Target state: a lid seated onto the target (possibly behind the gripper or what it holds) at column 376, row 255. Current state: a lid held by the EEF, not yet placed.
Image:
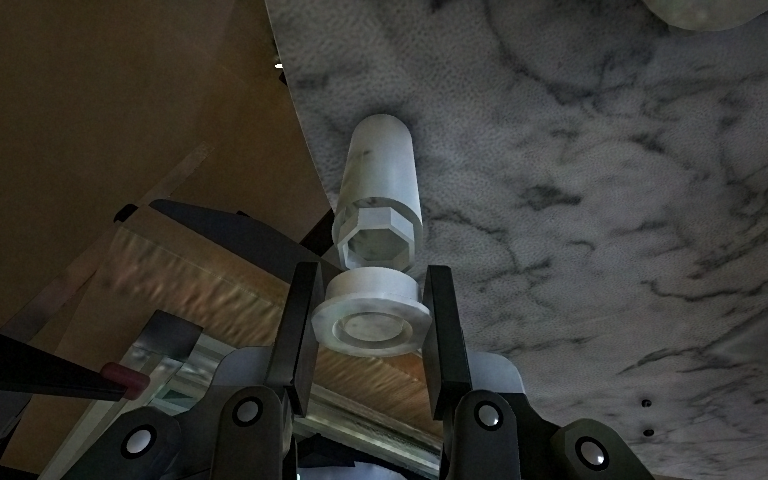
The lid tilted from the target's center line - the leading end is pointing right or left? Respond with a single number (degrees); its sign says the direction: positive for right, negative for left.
-1

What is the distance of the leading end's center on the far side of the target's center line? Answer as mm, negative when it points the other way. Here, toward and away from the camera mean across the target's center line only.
+12.3

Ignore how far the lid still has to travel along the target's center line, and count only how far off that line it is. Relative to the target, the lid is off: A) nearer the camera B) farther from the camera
B

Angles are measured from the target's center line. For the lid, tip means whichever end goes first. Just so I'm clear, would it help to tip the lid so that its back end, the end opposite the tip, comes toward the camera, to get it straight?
Yes

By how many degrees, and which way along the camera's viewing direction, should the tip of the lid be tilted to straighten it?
11° away from the camera

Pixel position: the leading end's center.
(374, 294)

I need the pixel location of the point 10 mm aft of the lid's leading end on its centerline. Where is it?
(372, 325)

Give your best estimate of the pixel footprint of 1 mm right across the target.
3.5

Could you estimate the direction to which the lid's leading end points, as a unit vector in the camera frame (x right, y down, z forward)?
[0.01, -0.76, 0.65]

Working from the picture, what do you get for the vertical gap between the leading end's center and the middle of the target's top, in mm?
3.6 mm

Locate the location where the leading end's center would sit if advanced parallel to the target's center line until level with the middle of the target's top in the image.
(374, 285)

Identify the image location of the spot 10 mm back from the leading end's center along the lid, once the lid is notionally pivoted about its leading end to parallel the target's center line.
(372, 321)
